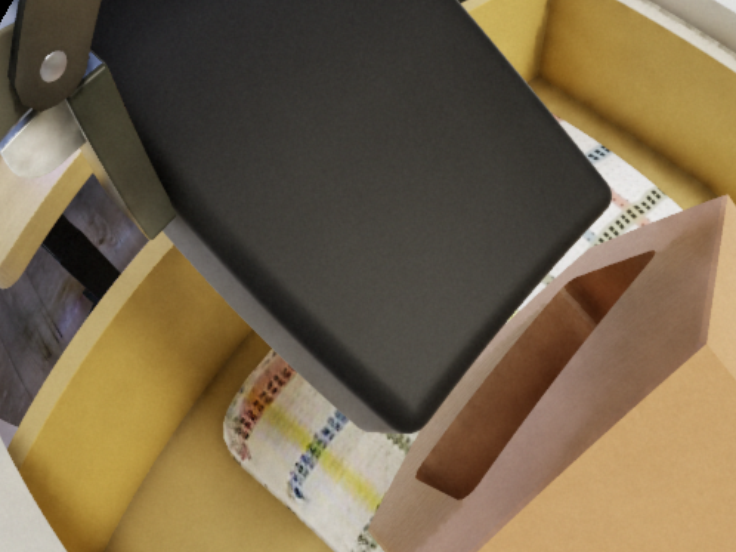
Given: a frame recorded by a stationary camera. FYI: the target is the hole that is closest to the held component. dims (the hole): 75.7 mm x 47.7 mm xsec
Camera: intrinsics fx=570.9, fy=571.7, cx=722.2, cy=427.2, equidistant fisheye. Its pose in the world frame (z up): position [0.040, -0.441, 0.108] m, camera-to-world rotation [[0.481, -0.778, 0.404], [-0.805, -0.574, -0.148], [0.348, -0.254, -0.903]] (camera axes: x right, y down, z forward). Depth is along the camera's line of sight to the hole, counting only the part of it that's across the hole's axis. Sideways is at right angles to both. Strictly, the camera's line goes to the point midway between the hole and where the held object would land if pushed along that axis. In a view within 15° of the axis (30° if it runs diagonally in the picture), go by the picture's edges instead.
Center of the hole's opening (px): (525, 365)
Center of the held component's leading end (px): (487, 317)
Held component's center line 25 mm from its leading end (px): (416, 243)
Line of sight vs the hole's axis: 74 degrees
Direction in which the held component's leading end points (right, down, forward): [0.54, 0.62, 0.57]
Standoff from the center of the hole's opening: 15.9 mm
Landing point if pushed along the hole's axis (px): (531, 362)
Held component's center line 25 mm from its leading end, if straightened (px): (416, 243)
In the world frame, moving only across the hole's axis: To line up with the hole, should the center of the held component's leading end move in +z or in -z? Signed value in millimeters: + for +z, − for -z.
-1.9
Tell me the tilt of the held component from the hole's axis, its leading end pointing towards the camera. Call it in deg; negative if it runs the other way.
-1
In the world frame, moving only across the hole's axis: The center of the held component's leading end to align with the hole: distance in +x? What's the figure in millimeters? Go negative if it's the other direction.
-0.9
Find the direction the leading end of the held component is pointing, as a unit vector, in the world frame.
[0.00, -0.87, -0.49]
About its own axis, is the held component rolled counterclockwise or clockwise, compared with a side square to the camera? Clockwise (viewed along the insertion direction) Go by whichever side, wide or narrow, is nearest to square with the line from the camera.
Counterclockwise
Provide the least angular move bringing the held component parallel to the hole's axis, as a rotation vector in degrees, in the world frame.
[-1, 0, 0]
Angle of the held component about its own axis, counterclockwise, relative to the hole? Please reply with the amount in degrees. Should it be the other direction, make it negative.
+3
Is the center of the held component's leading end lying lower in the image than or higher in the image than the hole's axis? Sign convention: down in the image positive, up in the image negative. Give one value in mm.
-1.6
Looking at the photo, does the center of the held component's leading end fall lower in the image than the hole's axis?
No
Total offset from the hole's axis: 2.4 mm
